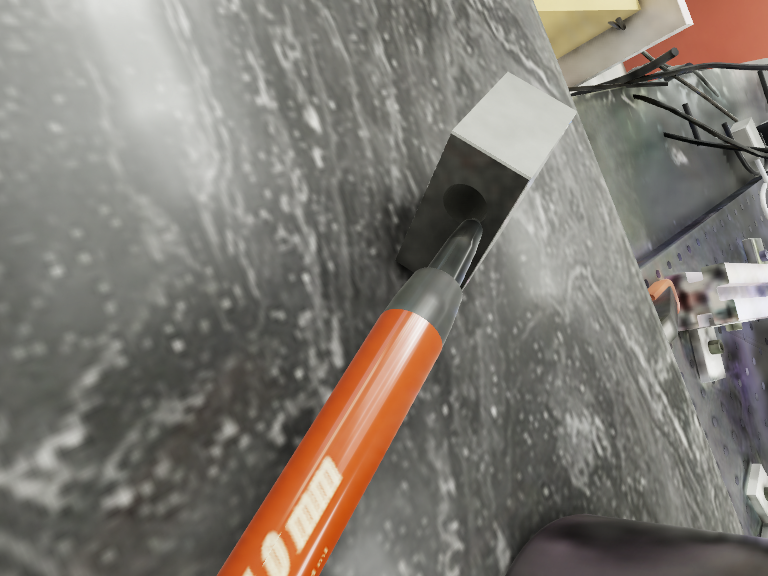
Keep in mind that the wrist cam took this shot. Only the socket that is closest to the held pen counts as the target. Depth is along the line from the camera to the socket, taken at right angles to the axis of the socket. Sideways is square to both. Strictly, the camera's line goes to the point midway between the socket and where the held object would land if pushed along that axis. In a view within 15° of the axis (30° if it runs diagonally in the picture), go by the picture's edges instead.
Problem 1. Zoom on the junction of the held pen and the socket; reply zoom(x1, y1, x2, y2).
zoom(360, 170, 540, 350)
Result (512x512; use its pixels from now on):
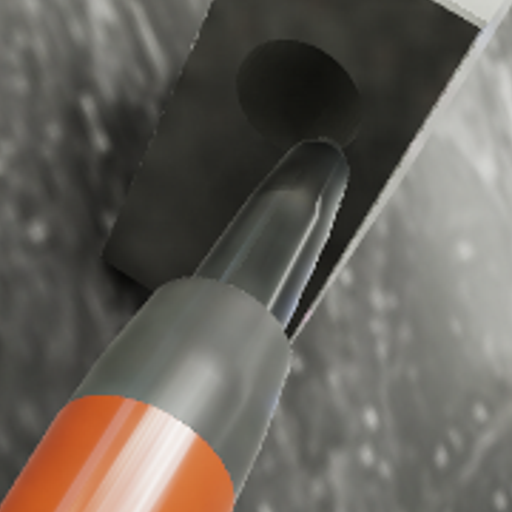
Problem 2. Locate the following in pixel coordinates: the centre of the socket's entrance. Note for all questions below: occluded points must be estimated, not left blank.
(298, 99)
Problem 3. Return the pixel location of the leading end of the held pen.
(329, 147)
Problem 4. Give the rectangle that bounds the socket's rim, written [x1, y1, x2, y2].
[236, 39, 361, 156]
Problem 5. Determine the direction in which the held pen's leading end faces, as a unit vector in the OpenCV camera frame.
[0.44, -0.66, 0.61]
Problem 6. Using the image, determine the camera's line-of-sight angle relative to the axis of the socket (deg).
41 degrees
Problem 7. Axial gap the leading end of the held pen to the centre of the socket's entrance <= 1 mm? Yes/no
yes
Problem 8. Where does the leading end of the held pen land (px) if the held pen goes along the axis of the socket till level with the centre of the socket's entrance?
(329, 147)
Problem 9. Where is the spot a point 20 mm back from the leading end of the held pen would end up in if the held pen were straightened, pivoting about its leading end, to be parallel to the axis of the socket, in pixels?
(221, 294)
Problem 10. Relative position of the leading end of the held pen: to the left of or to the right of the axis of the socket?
right
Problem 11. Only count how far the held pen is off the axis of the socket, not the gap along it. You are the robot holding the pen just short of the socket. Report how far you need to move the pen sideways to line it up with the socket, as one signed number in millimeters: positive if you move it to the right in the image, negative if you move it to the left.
-4 mm
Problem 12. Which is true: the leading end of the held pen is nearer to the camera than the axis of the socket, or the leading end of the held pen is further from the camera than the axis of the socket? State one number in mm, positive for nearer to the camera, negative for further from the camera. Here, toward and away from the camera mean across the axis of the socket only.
-2
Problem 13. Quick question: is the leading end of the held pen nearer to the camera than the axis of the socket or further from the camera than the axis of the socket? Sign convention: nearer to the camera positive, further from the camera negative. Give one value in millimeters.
-2
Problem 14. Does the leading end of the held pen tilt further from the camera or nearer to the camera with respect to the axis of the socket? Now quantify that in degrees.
nearer, 1 degree
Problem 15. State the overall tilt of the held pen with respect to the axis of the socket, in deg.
4 degrees
